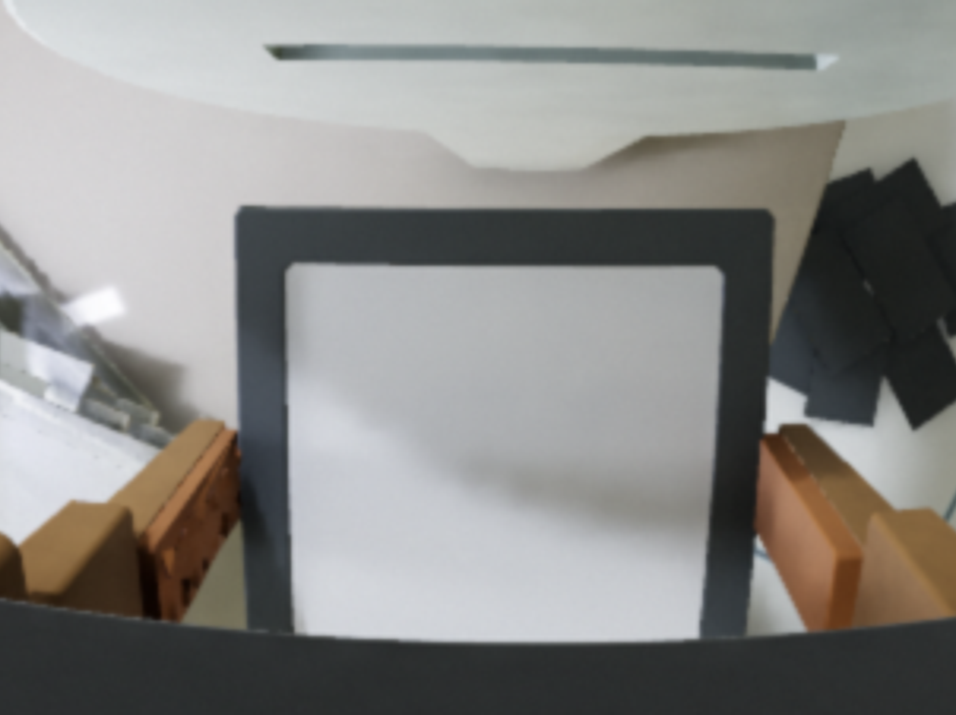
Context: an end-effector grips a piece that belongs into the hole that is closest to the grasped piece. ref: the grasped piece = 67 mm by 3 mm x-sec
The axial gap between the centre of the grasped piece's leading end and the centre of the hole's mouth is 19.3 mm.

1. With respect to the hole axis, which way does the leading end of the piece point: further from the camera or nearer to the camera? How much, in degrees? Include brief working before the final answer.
If it were straight, the piece would be seen about 85° from end-on
It's seen about 93° from end-on
Its tail end leans 93 - 85 = 8° further from the camera, so its leading end points nearer to the camera
Answer: Nearer, 8°

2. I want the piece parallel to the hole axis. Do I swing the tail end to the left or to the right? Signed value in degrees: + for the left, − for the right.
+1
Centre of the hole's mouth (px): x=553, y=55
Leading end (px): x=505, y=208
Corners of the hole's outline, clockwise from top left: x=261, y=44, x=841, y=56, x=821, y=70, x=276, y=60
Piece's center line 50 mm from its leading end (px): x=498, y=589
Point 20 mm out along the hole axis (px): x=552, y=214
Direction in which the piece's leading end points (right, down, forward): [0.00, -1.00, -0.02]
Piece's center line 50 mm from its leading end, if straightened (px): x=492, y=608
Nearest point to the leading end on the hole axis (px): x=552, y=209
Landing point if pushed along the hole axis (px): x=507, y=53
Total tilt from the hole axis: 8°
